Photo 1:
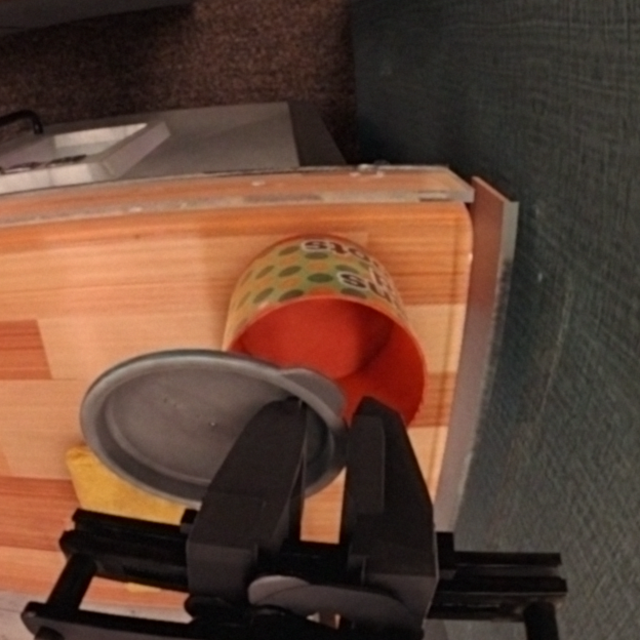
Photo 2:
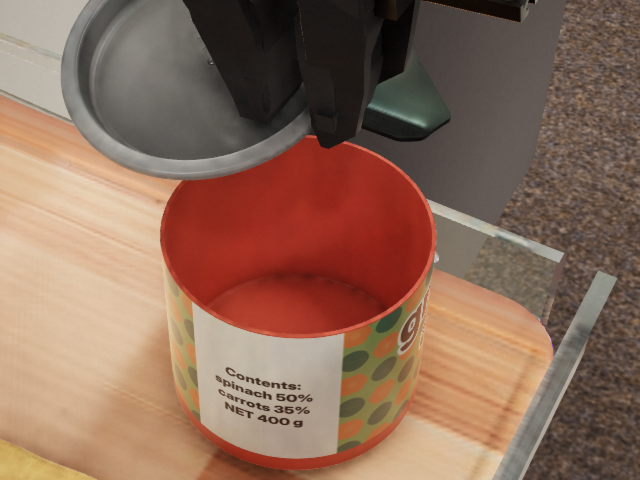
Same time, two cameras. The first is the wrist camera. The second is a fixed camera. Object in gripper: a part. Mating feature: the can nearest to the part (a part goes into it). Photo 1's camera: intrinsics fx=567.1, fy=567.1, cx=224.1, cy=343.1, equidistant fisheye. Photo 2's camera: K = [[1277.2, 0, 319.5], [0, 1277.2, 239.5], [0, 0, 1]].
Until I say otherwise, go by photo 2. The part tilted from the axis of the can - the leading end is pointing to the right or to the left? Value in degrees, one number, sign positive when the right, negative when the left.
11
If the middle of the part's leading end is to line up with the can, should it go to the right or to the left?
right
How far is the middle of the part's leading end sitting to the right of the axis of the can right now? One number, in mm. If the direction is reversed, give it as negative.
-19.1
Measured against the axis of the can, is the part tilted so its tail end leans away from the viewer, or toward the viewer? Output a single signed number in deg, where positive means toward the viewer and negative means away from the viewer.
13
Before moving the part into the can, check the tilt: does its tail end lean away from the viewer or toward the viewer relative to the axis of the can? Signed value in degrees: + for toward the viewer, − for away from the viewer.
13
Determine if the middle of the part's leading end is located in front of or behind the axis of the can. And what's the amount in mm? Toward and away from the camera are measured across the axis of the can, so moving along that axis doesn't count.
behind, 23.3 mm
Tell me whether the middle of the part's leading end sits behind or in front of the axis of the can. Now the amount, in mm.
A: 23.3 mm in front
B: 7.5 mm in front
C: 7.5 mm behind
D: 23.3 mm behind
D
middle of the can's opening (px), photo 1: (323, 392)
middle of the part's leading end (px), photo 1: (215, 426)
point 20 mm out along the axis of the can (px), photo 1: (327, 434)
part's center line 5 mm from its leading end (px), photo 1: (213, 443)
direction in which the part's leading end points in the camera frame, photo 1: [0.11, -0.71, 0.69]
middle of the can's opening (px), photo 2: (298, 228)
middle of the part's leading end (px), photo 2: (211, 66)
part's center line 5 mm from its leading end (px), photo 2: (206, 52)
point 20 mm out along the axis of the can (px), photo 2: (299, 166)
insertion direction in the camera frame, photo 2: [-0.02, 0.67, 0.74]
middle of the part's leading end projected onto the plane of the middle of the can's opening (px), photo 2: (216, 159)
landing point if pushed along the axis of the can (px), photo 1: (226, 365)
